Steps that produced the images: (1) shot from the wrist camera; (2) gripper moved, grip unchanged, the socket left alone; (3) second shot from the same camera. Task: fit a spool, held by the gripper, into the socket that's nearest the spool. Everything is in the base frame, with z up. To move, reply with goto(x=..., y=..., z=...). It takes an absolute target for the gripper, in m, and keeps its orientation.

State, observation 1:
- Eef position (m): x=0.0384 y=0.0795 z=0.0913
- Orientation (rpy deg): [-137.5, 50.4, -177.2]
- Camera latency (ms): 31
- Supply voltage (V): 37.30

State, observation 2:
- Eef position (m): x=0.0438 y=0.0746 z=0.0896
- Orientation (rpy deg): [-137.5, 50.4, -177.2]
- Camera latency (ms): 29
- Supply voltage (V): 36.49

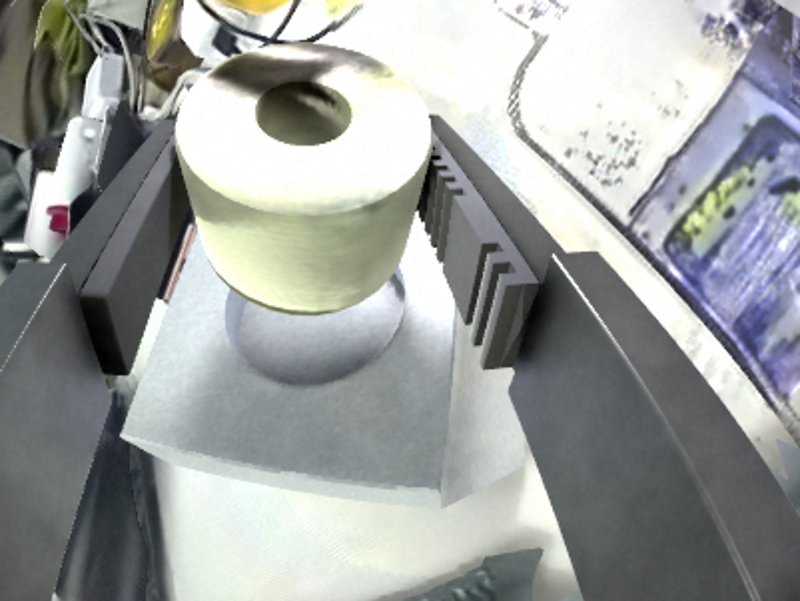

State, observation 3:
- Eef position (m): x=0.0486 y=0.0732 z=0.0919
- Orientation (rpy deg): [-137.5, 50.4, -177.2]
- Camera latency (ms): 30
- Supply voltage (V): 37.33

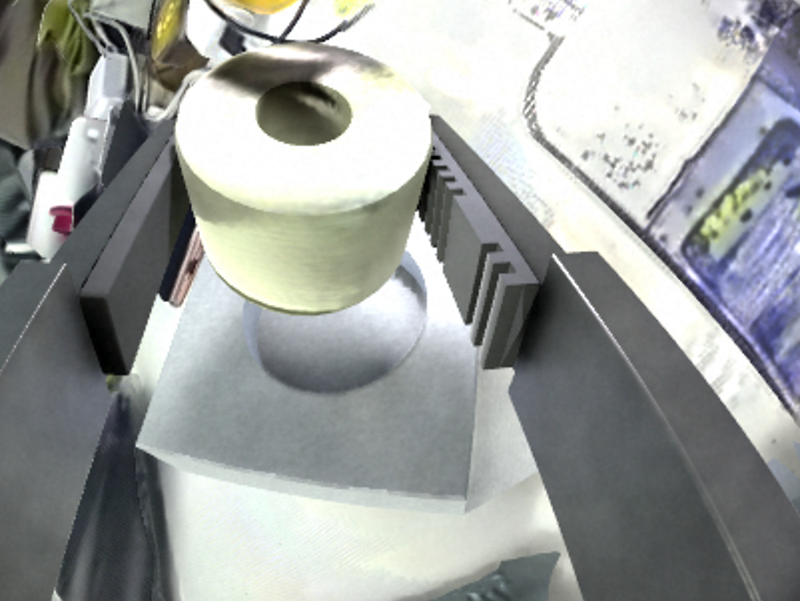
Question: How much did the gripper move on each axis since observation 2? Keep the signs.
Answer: x=0.0048 y=-0.0014 z=0.0023
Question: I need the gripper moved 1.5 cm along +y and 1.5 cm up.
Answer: goto(x=0.0486, y=0.0882, z=0.1069)
